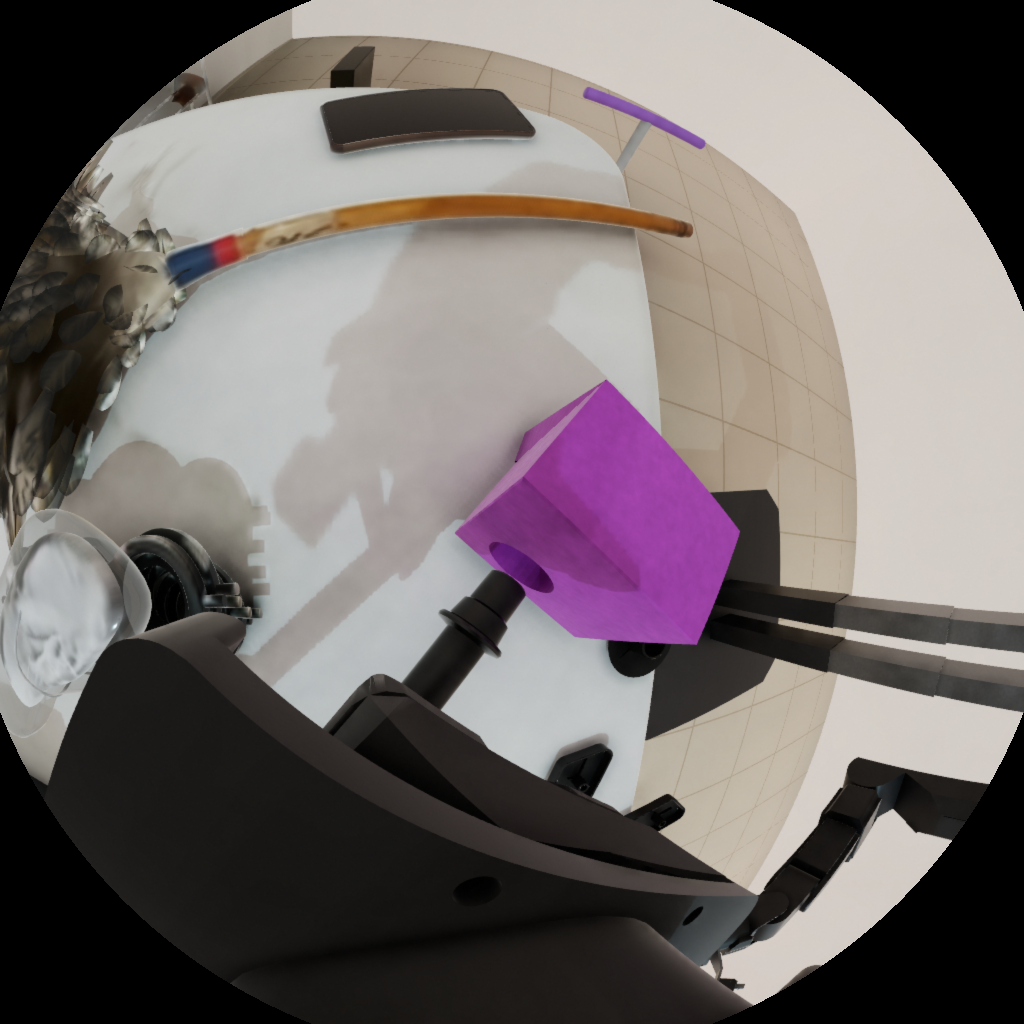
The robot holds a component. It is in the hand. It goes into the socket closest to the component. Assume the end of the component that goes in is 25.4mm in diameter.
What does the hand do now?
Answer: Shift the component 17.0 mm further from the camera. Then slide it straight in.

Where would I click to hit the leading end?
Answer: [508, 582]

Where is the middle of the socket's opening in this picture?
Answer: [520, 568]

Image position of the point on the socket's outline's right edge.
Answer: [552, 591]

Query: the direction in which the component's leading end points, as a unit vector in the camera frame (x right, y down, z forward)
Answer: [0.57, -0.70, 0.42]

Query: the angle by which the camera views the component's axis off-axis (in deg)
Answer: 74

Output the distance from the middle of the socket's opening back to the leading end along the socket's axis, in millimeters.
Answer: 12.5

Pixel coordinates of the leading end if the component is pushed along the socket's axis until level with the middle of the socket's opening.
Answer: [528, 555]
